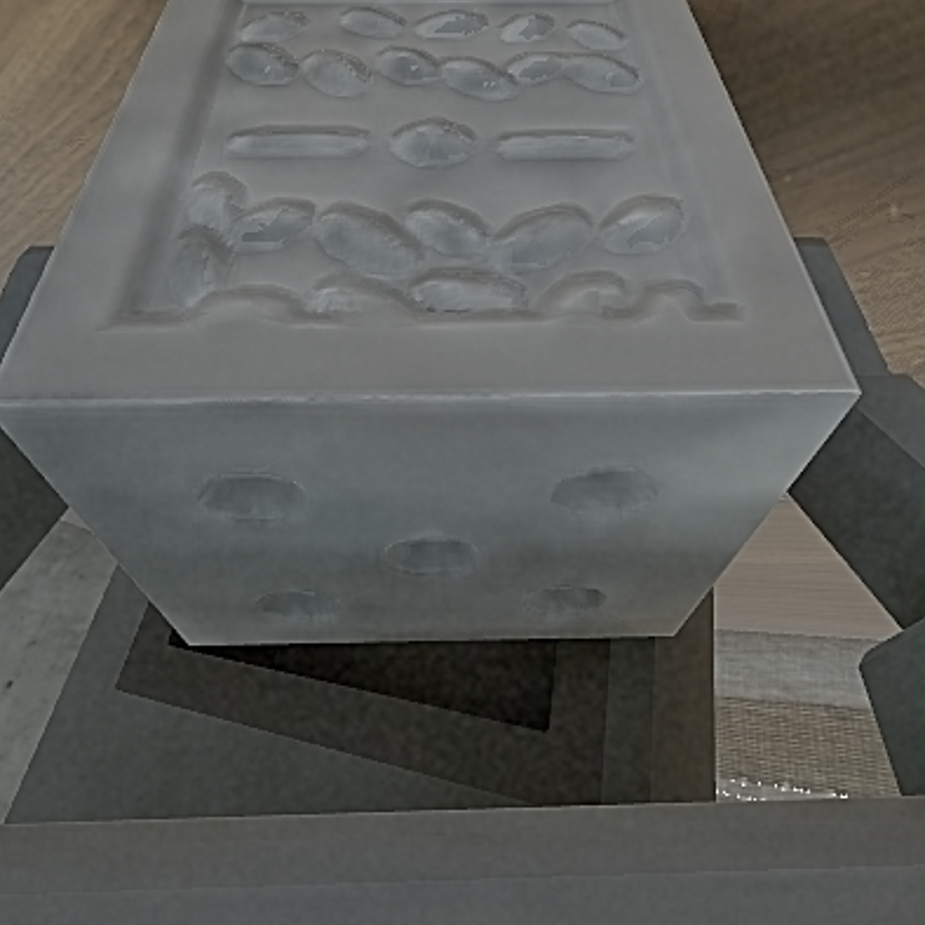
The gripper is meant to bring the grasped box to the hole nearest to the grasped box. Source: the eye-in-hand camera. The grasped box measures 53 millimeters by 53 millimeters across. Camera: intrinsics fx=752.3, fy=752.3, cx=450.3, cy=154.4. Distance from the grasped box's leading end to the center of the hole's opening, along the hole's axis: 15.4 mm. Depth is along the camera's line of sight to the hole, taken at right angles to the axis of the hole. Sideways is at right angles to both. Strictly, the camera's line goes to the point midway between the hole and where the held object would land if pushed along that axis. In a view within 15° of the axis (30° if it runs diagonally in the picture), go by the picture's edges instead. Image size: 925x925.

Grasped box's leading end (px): (432, 412)
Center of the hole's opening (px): (390, 456)
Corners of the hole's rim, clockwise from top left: (298, 295), (593, 286), (548, 733), (166, 645)
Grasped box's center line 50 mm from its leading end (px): (428, 136)
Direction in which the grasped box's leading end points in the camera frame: [-0.01, 0.72, 0.69]
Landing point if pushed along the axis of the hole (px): (474, 456)
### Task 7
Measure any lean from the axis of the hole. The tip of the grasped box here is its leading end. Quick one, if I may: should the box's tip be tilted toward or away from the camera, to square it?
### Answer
Toward
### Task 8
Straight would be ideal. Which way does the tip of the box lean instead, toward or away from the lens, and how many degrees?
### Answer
Away from the lens, 16°
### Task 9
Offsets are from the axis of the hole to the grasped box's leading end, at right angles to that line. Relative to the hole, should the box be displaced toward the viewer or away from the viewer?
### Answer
Away from the viewer
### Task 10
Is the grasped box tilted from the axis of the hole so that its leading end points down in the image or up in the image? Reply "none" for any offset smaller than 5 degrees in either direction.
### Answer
Down
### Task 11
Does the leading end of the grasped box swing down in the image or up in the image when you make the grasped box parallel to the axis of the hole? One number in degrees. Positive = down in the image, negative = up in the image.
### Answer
-18
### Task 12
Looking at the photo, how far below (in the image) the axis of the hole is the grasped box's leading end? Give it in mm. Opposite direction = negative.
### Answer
-8.4
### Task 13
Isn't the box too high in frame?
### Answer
Yes
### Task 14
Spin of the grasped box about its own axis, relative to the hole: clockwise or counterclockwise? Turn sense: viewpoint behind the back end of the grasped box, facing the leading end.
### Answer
Counterclockwise
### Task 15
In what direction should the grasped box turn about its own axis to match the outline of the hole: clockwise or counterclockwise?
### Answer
Clockwise
